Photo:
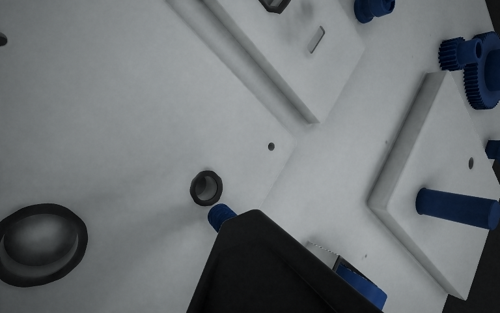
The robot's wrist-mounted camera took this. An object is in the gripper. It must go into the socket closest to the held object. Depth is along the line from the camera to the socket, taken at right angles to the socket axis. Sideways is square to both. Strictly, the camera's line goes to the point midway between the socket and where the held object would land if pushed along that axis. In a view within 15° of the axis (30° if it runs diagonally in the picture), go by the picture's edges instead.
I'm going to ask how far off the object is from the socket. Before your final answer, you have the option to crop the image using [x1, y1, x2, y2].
[150, 160, 250, 260]
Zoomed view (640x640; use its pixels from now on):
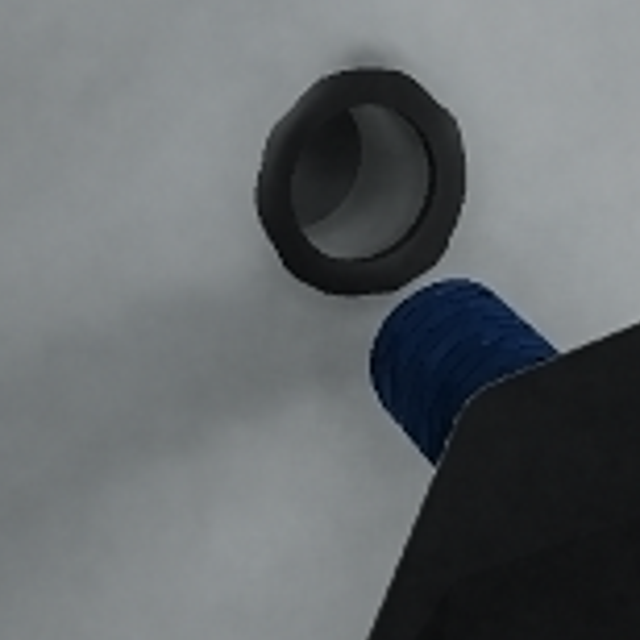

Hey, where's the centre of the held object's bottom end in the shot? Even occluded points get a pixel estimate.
(439, 349)

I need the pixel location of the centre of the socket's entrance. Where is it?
(365, 184)

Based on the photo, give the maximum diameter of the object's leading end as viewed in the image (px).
158

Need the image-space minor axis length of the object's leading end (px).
133

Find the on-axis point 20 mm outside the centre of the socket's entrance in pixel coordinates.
(550, 253)

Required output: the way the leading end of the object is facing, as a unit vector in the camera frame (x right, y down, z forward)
[-0.46, -0.18, 0.87]

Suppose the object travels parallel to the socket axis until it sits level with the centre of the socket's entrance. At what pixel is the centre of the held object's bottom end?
(375, 316)

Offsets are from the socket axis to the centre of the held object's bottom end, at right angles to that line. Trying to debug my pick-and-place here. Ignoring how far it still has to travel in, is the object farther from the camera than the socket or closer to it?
Farther

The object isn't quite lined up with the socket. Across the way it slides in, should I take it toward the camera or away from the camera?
toward

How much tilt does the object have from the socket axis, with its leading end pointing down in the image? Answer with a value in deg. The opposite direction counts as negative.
-8
